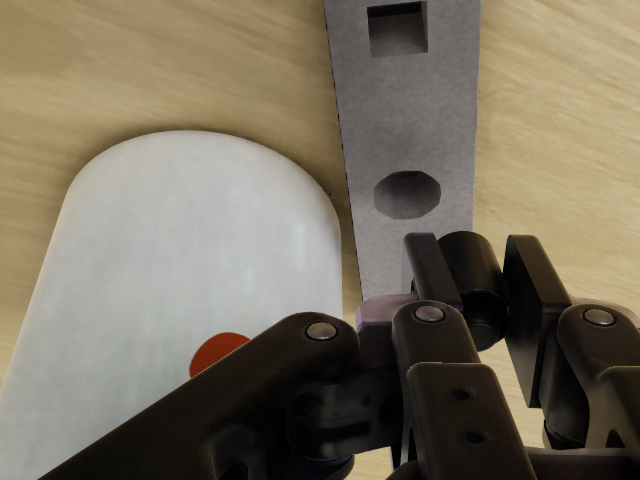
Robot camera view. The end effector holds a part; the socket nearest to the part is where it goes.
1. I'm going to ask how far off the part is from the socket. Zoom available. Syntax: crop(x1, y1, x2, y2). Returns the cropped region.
crop(250, 30, 640, 420)
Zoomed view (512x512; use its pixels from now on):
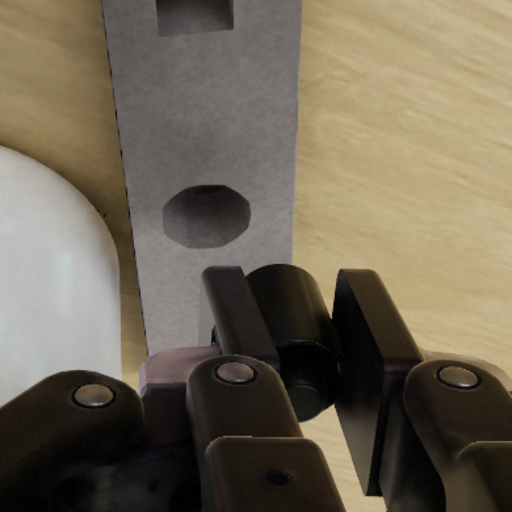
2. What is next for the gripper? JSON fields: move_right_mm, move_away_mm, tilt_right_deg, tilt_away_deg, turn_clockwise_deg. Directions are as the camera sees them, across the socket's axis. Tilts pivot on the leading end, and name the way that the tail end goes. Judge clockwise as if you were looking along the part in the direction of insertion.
{"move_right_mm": -11.3, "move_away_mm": 1.6, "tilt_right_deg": -1, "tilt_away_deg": 11, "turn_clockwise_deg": 0}
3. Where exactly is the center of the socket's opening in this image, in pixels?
(205, 217)
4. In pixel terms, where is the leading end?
(276, 296)
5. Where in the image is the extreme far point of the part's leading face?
(279, 329)
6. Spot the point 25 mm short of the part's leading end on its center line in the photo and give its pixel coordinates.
(294, 391)
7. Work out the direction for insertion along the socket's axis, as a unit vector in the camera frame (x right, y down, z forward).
[0.00, -0.74, 0.68]
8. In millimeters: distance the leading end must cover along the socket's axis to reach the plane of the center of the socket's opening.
24.7 mm
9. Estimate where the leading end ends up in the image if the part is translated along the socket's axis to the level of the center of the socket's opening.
(261, 204)
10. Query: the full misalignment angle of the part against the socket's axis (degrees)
11 degrees
